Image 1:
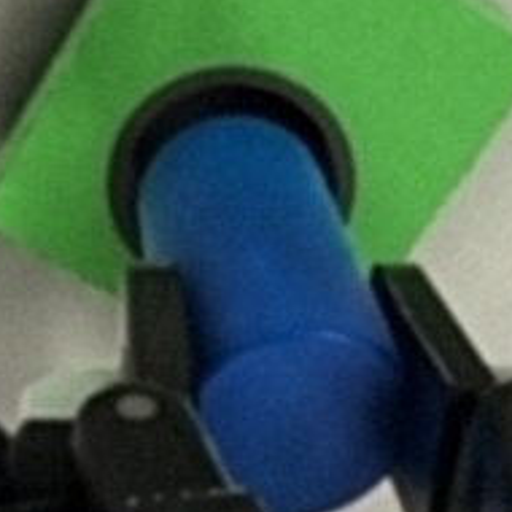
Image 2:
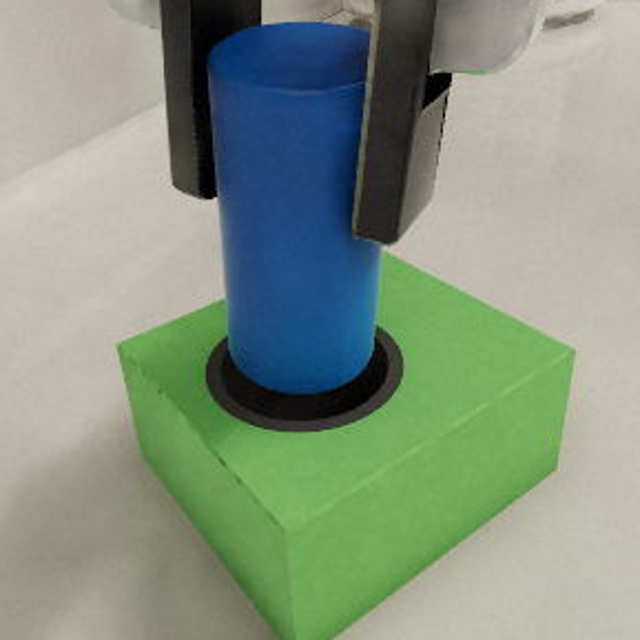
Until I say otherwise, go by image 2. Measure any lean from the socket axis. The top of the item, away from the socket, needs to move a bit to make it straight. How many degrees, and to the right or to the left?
3° to the left

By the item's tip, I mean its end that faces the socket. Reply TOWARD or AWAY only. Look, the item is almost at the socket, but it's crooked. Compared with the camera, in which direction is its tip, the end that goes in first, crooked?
AWAY
